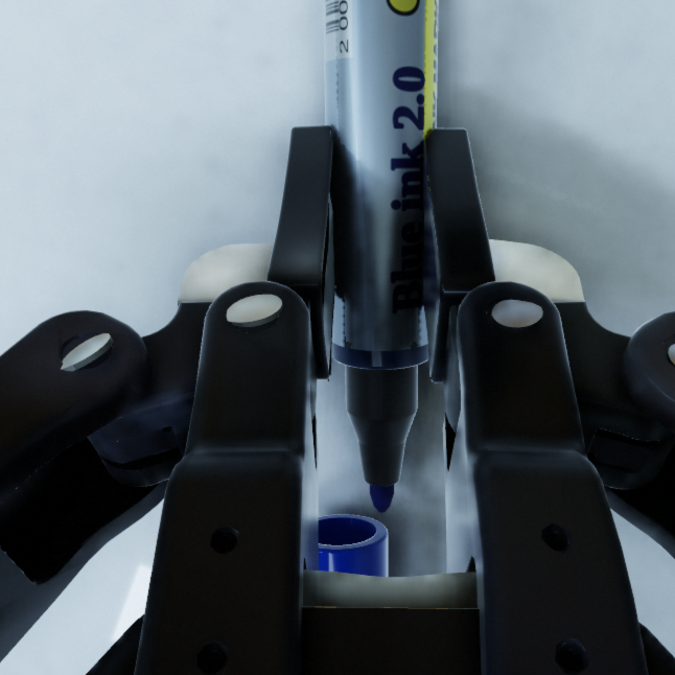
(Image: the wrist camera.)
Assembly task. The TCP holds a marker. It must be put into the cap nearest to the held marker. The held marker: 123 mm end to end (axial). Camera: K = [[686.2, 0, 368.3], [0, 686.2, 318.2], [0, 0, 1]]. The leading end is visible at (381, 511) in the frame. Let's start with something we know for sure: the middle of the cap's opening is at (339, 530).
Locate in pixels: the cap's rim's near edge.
(338, 545)

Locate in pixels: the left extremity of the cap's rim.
(302, 531)

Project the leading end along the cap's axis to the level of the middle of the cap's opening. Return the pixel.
(382, 524)

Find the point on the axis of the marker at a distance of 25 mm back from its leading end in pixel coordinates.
(381, 386)

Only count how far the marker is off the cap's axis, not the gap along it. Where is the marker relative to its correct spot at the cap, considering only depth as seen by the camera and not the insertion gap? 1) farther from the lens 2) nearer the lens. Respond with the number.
1

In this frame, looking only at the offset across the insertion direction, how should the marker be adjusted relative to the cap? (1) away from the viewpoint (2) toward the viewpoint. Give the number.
2

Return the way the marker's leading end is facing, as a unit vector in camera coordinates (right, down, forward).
[0.01, 0.97, 0.23]

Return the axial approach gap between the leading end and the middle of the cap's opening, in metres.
0.0023

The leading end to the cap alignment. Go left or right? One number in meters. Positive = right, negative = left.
-0.0079

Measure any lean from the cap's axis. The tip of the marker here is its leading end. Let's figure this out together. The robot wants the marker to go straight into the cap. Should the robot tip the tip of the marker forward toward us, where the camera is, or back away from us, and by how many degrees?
Forward toward us, 10 degrees.
